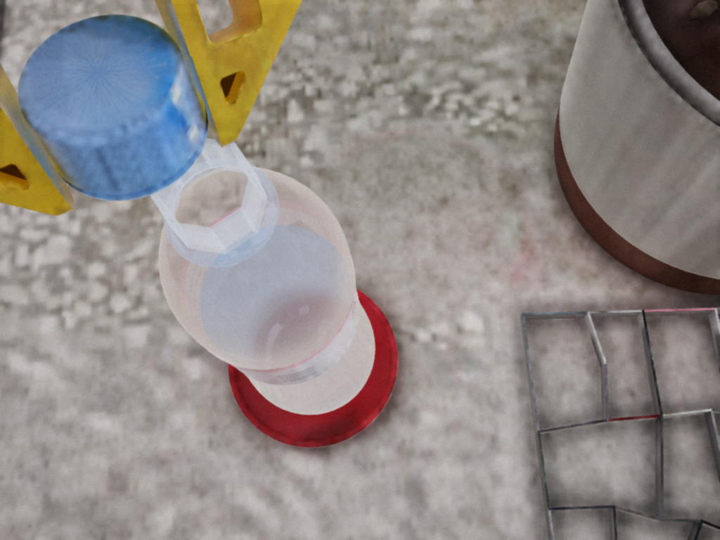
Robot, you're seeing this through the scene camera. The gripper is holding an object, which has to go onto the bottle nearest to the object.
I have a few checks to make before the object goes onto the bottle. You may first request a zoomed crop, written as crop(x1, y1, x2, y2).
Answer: crop(0, 50, 380, 430)
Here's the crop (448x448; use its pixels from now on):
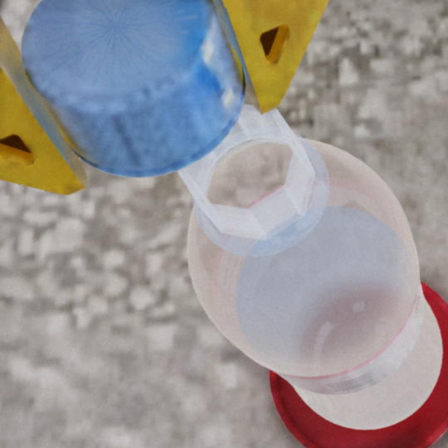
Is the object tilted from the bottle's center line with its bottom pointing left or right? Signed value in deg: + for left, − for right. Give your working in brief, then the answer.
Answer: Bottom at (154, 101)
10 mm back along its center line: (135, 64)
If it were straight, that would be at (133, 72)
The difference has a component of 1.0 px right
At about 5.97 px/mm, that's 1.0 / 5.97 = 0.2 mm
Its upper end leans asin(0.2 / 10) = 1° that way, so its bottom points left
So: 1
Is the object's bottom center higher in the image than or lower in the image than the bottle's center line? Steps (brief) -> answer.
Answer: Bottom at (154, 101), bottle at (239, 157)
Gap along the axis ≈ 35.0 mm
Pushed straight on, it lands at (213, 179)
Its miss has a component of 22.3 px down in the image
Scale that way ≈ 4.38 px/mm
Offset = 22.3 / 4.38 = 5.1 mm
So: Lower
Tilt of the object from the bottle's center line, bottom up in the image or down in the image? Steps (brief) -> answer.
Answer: Bottom at (154, 101)
10 mm back along its center line: (135, 64)
If it were straight, that would be at (133, 72)
The difference has a component of 8.8 px up in the image
At about 5.45 px/mm, that's 8.8 / 5.45 = 1.6 mm
Its upper end leans asin(1.6 / 10) = 9° that way, so its bottom points down in the image
So: Down
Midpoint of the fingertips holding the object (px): (175, 143)
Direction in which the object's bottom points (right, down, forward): [0.06, 0.46, 0.89]
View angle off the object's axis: 41°
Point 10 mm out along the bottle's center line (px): (225, 136)
